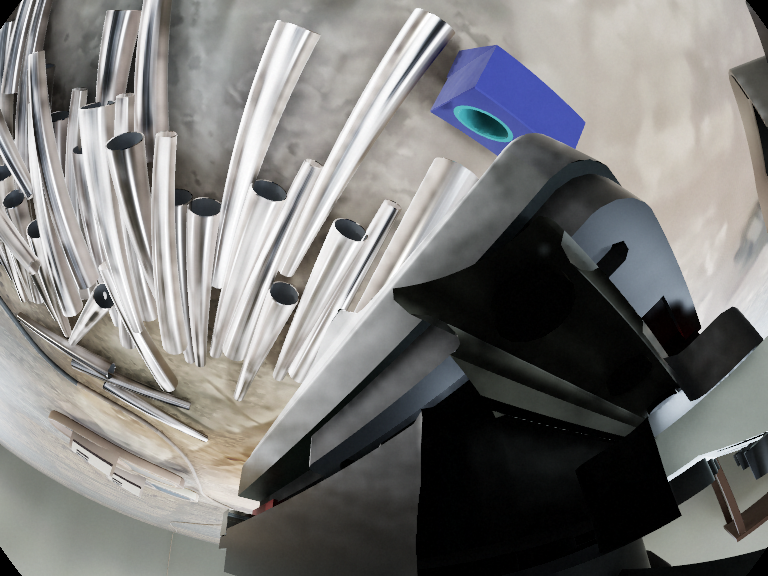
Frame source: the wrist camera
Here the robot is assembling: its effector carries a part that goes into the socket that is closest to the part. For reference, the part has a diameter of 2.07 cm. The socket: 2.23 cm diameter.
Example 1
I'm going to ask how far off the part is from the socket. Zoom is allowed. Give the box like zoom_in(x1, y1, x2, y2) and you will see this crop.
zoom_in(360, 80, 580, 300)
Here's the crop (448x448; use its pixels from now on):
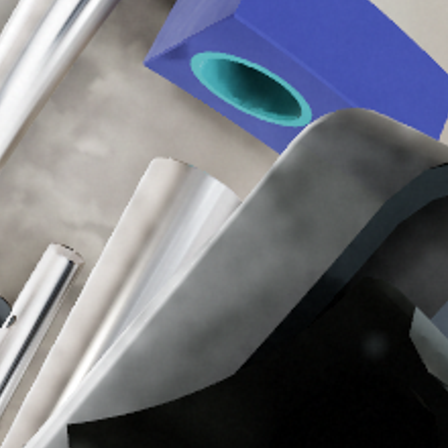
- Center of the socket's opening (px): [250, 90]
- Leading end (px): [199, 186]
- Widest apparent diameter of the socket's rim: 112 px
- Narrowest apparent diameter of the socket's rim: 40 px
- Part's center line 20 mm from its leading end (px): [149, 273]
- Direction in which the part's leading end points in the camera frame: [0.49, -0.86, -0.13]
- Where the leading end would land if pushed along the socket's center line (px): [248, 88]

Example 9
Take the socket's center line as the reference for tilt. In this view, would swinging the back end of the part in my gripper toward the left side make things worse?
Yes

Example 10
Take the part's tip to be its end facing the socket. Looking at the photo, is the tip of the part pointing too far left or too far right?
It's pointing too far right.

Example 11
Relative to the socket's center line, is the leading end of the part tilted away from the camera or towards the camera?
Away

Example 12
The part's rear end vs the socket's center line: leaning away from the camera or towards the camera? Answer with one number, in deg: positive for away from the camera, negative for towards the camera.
-5
